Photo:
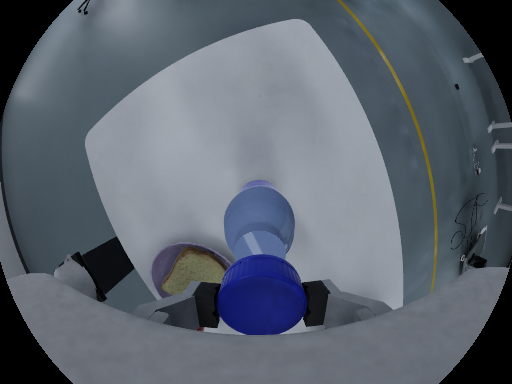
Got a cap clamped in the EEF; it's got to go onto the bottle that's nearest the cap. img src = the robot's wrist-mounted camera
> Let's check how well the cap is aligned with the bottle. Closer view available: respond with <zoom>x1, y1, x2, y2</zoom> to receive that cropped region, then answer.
<zoom>170, 180, 320, 330</zoom>
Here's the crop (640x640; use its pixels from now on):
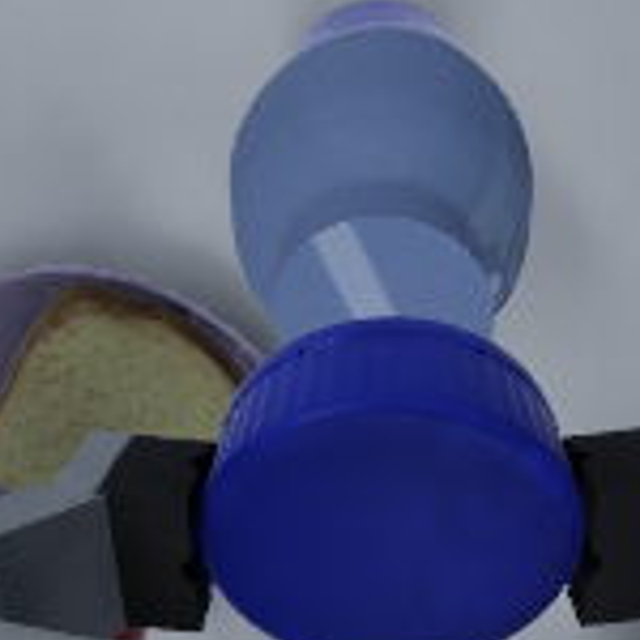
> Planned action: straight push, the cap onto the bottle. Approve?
No. Tilt the cap's rear end 2° further from the camera, pivoting on its leading end. Shift the cap 3.8 mm nearer to the camera. Then slide it straight on.
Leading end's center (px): [389, 461]
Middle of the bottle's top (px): [385, 317]
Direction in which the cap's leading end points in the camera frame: [0.02, -0.09, 1.00]
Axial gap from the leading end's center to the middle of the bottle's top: 32.3 mm
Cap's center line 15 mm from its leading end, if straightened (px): [392, 544]
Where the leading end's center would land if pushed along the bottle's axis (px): [385, 338]
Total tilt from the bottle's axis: 2°
